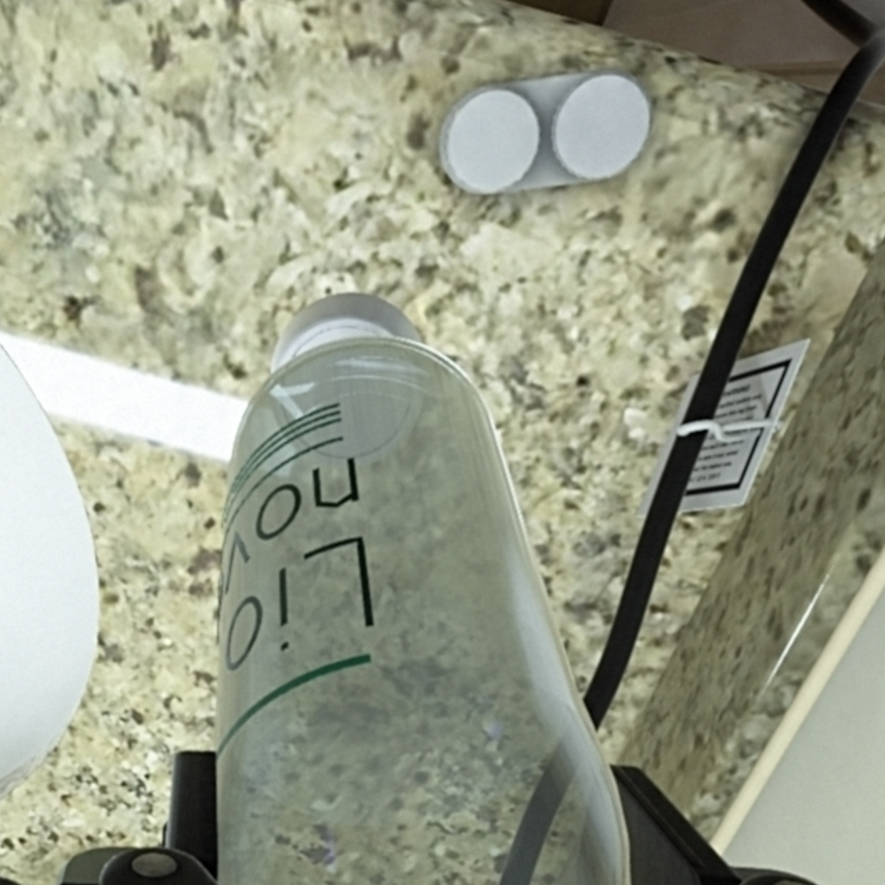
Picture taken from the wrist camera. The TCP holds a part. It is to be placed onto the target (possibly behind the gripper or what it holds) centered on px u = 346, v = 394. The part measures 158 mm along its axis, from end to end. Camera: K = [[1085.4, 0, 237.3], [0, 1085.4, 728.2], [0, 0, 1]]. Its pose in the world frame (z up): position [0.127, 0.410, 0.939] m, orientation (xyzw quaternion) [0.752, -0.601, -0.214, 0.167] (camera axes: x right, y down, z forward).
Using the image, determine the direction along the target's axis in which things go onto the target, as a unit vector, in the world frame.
[0.00, 0.00, -1.00]
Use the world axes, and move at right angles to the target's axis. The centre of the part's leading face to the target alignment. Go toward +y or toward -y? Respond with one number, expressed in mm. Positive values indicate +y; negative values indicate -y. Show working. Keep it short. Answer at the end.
Move to the right ≈ -4.0 mm, along [0.19, -0.98, 0.00]
Move toward the bottom of the picture ≈ -8.7 mm, along [-0.98, -0.19, 0.00]
y: -4.0 × -0.98 + -8.7 × -0.19 = 5.6 mm
Answer: 5.6
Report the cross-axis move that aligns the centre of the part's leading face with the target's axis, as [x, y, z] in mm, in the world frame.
[7.8, 5.6, 0.0]
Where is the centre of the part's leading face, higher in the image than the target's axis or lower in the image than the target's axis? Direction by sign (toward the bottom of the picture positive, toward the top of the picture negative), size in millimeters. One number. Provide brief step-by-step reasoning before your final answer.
Leading end at (360, 453), target at (346, 394)
Gap along the axis ≈ 14.4 mm
Pushed straight on, it lands at (361, 434)
Its miss has a component of 39.3 px toward the bottom of the picture
Scale that way ≈ 4.51 px/mm
Offset = 39.3 / 4.51 = 8.7 mm
Answer: 8.7
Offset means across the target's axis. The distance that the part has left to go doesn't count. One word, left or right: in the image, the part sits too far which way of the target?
right
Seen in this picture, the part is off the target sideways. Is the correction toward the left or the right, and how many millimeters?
Toward the left, 4.0 mm
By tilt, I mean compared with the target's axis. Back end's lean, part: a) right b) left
a
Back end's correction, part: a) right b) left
b
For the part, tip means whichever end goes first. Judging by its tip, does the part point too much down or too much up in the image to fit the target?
up
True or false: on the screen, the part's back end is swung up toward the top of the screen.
False
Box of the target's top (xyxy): [273, 317, 420, 466]
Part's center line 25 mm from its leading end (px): (369, 522)
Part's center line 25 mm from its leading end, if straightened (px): (357, 490)
